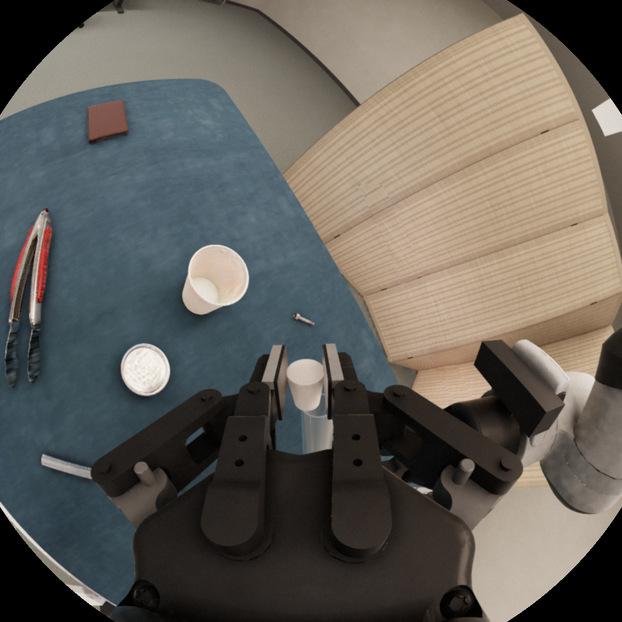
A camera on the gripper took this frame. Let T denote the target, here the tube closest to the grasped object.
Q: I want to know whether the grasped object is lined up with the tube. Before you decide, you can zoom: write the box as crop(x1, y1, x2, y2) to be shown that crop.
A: crop(270, 340, 370, 440)
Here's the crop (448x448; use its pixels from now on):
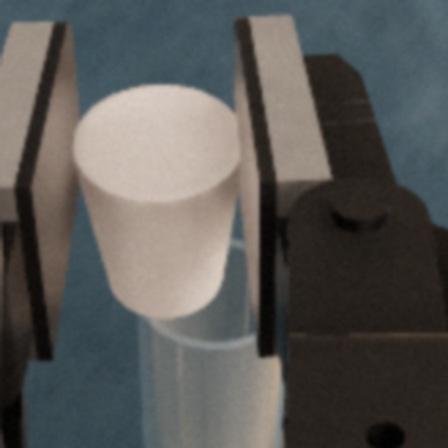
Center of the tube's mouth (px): (215, 288)
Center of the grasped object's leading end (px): (165, 277)
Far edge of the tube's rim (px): (213, 240)
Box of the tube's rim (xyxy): [145, 241, 284, 339]
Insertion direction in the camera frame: [0.00, 0.91, 0.42]
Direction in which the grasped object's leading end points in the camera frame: [0.02, 0.87, 0.50]
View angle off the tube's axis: 44 degrees
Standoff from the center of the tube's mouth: 0.7 mm
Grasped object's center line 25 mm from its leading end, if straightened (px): (163, 133)
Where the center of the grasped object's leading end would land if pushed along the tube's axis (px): (166, 281)
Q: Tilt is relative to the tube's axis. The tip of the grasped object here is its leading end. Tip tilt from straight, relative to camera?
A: 5° away from the camera.
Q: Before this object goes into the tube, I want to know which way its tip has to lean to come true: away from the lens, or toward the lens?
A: Toward the lens
